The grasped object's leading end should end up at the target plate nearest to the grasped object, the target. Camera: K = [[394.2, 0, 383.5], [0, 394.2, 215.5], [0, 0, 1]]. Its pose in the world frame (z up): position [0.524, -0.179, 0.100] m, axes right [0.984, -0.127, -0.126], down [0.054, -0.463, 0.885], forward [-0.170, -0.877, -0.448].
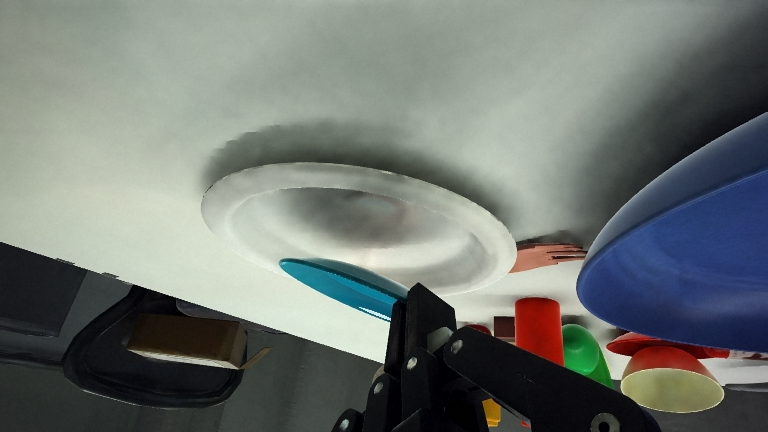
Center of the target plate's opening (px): (357, 254)
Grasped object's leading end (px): (373, 284)
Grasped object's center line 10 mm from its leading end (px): (366, 302)
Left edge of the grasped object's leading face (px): (313, 259)
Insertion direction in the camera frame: [0.13, -0.88, 0.45]
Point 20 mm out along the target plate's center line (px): (351, 287)
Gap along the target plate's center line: 21.4 mm
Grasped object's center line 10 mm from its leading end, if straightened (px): (370, 303)
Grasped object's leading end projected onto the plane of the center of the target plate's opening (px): (378, 246)
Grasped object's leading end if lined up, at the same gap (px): (351, 289)
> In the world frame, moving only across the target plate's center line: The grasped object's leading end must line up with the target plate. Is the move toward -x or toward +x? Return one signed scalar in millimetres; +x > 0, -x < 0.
-14.8
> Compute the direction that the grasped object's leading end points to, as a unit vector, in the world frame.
[0.26, 0.06, -0.96]
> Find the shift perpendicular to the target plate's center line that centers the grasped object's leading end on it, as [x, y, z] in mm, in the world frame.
[-14.8, -13.8, 0.0]
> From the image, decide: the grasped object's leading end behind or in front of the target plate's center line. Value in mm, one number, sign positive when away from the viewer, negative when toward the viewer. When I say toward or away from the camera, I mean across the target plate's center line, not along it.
-16.7
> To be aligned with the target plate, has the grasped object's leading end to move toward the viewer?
No
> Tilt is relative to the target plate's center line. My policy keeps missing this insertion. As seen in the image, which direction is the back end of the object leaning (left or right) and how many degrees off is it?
Left, 14 degrees
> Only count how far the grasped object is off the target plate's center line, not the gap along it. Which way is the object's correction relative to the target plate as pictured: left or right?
Left
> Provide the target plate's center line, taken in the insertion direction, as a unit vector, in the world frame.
[0.00, 0.00, -1.00]
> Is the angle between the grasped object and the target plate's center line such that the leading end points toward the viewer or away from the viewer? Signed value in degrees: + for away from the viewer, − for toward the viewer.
-7
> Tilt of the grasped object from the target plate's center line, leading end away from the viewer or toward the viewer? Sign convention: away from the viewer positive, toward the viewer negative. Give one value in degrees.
-7
